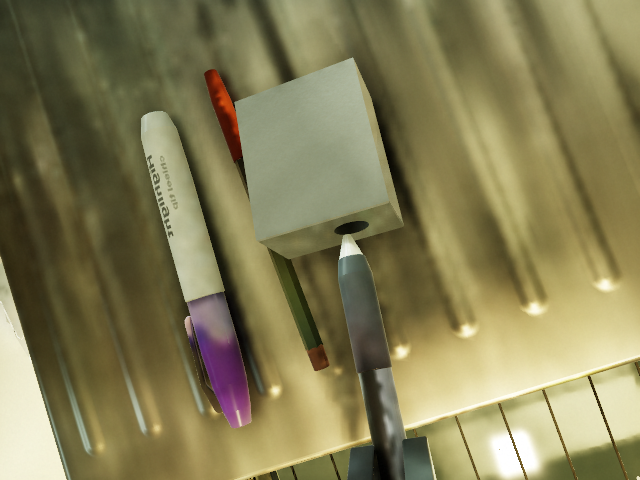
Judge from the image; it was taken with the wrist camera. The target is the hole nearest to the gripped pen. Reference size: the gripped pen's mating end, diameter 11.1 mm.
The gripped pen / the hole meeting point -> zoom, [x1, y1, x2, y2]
[240, 150, 440, 350]
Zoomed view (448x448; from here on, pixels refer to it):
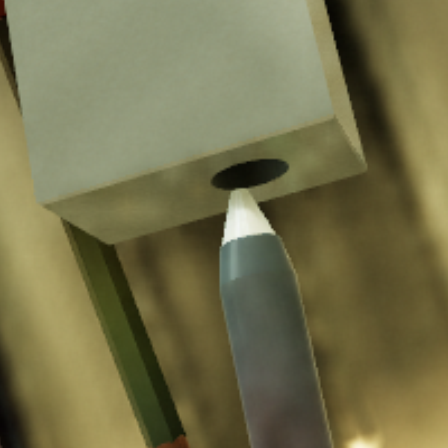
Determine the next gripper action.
Shift the gripped pen 2.1 mm to the right and 5.4 mm further from the camera. Then slide it straight in.
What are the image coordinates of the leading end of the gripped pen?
[238, 190]
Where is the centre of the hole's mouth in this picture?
[249, 174]
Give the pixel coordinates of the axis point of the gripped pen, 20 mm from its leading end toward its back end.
[266, 322]
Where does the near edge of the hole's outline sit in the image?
[247, 161]
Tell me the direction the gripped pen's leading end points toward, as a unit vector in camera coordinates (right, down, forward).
[-0.18, -0.94, 0.30]
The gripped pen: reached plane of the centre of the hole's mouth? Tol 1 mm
no
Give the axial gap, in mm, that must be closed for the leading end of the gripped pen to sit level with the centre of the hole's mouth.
3.9 mm
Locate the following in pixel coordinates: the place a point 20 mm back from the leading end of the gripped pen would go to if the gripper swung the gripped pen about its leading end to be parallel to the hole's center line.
[267, 321]
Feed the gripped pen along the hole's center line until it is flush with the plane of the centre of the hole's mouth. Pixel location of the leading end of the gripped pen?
[233, 165]
